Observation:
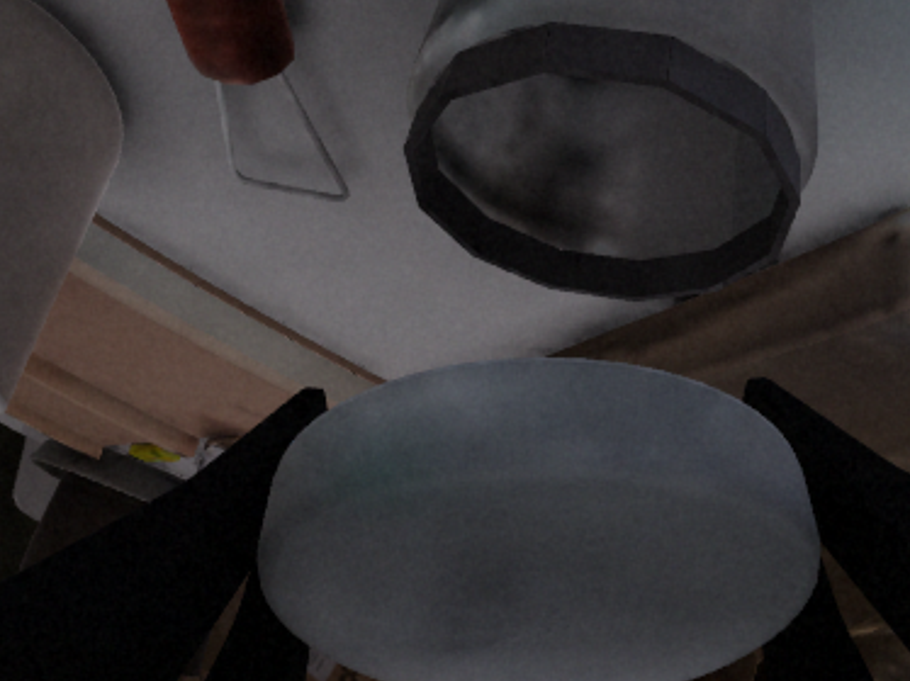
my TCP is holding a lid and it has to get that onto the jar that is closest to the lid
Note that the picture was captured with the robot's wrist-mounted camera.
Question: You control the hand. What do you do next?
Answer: Swing the lid's tail end 10° left and 22° to the far side, pivoting on its leading end. Shift the lid 0.0006 m left and 0.0023 m to the near side. Then guide it straight on.
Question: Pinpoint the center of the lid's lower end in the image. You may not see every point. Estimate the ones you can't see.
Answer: [538, 536]
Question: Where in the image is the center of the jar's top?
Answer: [597, 205]
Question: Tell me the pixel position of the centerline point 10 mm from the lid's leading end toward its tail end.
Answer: [539, 613]
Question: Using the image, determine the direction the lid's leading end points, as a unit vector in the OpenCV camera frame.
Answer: [-0.01, -0.54, 0.84]
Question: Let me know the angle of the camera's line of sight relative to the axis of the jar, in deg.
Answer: 56
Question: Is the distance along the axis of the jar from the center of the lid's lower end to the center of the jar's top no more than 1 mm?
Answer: no
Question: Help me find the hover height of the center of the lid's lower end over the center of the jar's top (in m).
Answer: 0.0446
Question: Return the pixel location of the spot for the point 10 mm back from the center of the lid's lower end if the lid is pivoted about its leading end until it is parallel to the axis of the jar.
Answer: [521, 619]
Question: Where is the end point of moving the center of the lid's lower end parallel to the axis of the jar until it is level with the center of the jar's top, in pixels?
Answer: [599, 215]
